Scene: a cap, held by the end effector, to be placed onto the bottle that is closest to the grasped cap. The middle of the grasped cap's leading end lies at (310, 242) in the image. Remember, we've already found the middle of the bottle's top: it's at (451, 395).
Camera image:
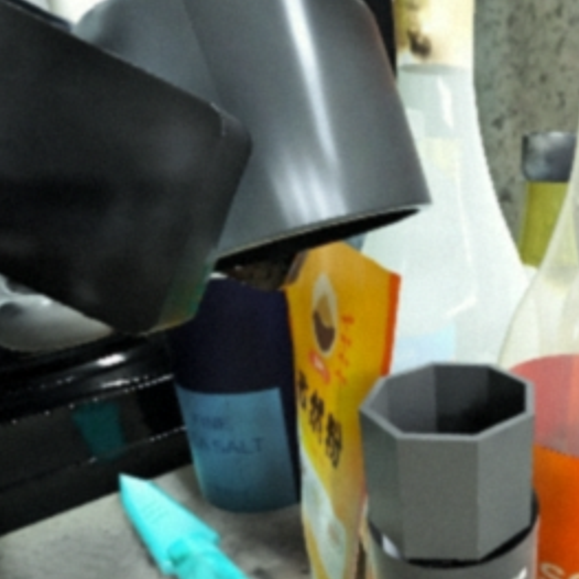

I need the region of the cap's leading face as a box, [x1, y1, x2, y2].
[161, 206, 433, 281]
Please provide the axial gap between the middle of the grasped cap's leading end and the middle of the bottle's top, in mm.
25
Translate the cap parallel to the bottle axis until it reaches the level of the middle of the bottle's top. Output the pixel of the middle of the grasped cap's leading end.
(331, 411)
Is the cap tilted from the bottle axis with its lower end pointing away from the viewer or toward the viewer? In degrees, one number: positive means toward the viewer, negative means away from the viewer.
12
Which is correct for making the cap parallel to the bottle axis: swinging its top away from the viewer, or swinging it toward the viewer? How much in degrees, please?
12° toward
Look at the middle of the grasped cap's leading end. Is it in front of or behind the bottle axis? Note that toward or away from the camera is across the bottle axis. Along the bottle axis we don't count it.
In front
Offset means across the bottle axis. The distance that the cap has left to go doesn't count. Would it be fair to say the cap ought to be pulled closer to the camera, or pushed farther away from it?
pushed
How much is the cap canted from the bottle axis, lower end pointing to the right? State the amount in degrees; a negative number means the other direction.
15
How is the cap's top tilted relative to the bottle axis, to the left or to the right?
Left
